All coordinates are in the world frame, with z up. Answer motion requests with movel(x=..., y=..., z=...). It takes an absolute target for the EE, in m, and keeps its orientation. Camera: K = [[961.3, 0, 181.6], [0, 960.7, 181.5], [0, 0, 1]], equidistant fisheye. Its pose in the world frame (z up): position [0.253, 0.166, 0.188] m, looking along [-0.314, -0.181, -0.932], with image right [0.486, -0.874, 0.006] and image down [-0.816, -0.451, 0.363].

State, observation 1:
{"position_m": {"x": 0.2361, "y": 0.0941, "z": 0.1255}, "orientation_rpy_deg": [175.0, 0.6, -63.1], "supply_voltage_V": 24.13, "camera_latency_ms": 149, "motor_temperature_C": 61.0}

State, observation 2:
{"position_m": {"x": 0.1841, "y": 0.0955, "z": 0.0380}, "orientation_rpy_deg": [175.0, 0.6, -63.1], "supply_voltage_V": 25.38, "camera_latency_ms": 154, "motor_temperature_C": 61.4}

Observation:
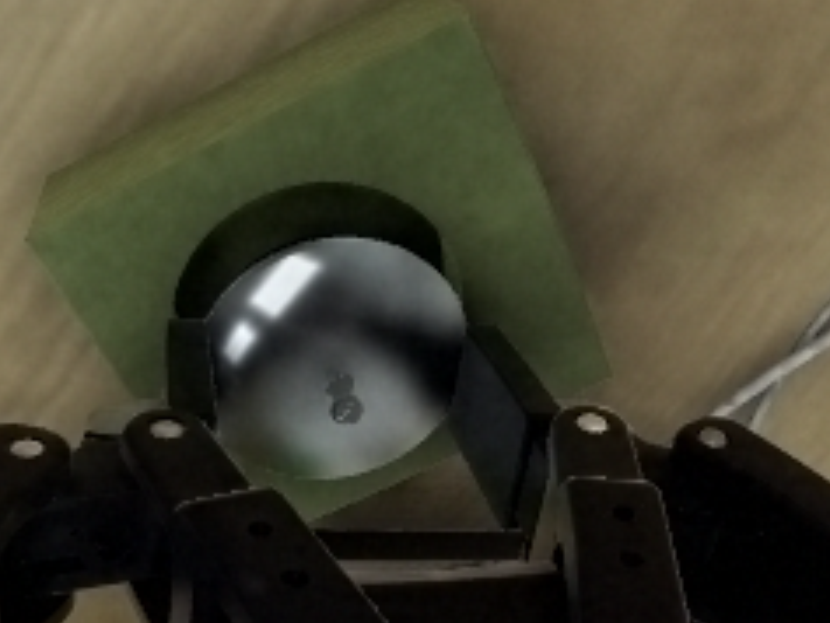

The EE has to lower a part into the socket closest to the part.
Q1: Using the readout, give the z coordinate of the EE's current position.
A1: 0.0380 m
